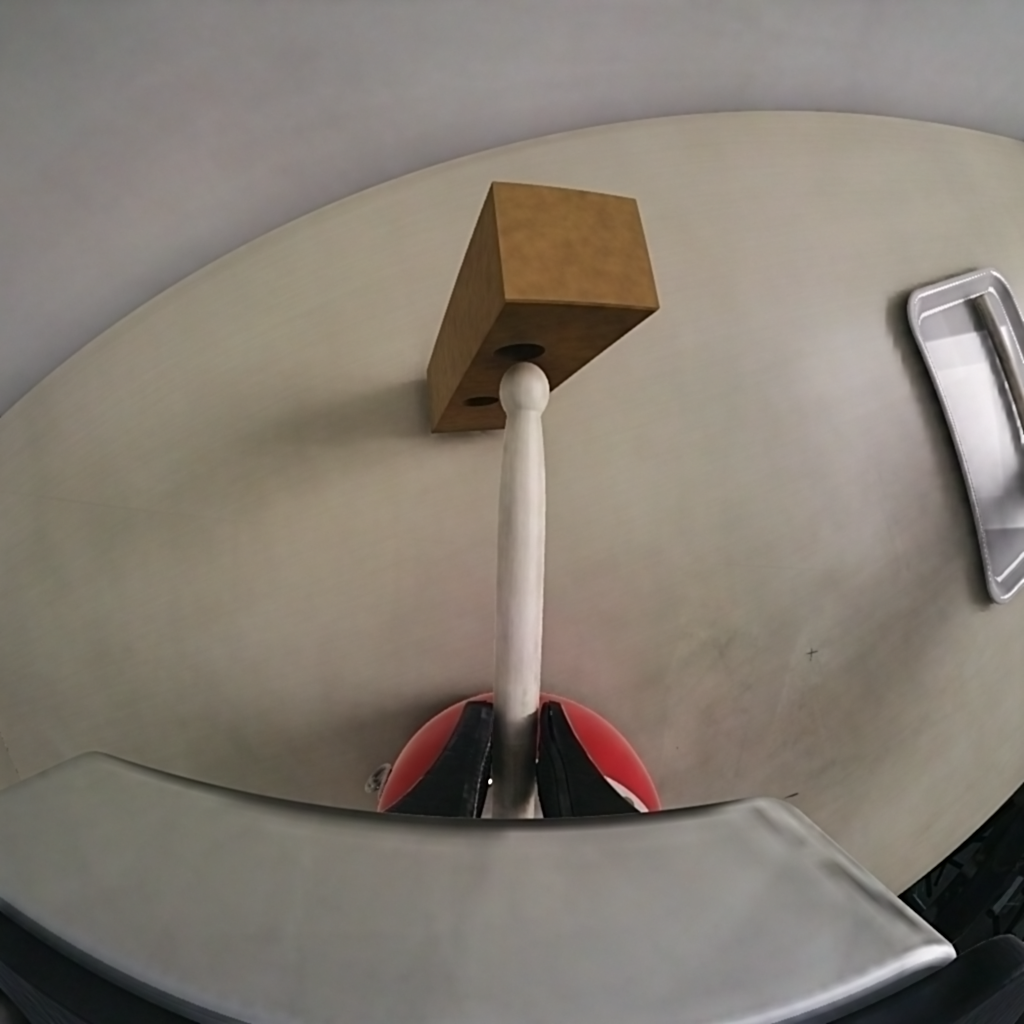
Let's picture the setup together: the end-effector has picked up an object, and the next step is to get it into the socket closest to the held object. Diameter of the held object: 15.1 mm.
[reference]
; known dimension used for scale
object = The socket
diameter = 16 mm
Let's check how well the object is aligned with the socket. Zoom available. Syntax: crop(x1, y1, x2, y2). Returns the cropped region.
crop(420, 300, 650, 530)
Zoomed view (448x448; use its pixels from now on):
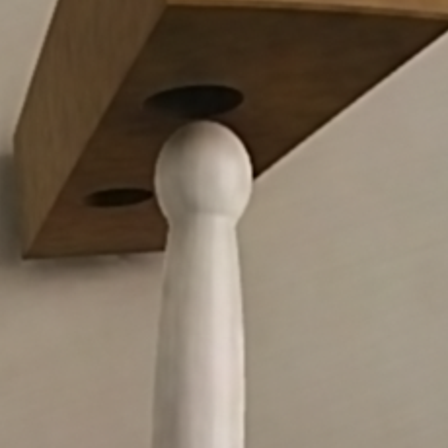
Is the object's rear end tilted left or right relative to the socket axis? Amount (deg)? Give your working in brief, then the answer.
Leading end at x=204, y=122
30 mm back along its center line: x=199, y=309
If it were straight, that would be at x=224, y=308
The difference has a component of 24.5 px left
At about 6.49 px/mm, that's 24.5 / 6.49 = 3.8 mm
Its rear end leans asin(3.8 / 30) = 7° that way, so its leading end points right
Final answer: left, 7°
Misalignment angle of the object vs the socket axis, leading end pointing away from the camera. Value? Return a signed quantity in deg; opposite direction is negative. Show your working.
If it were straight, the object would be seen about 73° from end-on
It's seen about 72° from end-on
Its rear end leans 73 - 72 = 1° towards the camera, so its leading end points away from the camera
Final answer: 1
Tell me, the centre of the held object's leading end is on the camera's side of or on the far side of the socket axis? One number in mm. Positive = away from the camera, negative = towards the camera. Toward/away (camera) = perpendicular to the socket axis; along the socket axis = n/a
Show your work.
Leading end at x=204, y=122, socket at x=192, y=103
Gap along the axis ≈ 1.8 mm
Pushed straight in, it lands at x=203, y=112
Its miss has a component of 10.2 px away from the camera
Scale that way ≈ 1.98 px/mm
Offset = 10.2 / 1.98 = 5.2 mm
Final answer: 5.2
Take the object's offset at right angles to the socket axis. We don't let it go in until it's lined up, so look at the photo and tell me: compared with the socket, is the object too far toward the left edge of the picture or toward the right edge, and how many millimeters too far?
Toward the right edge, 1.5 mm
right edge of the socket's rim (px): x=244, y=97
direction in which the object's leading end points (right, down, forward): [0.03, -1.00, 0.02]
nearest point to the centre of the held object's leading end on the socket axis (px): x=193, y=114
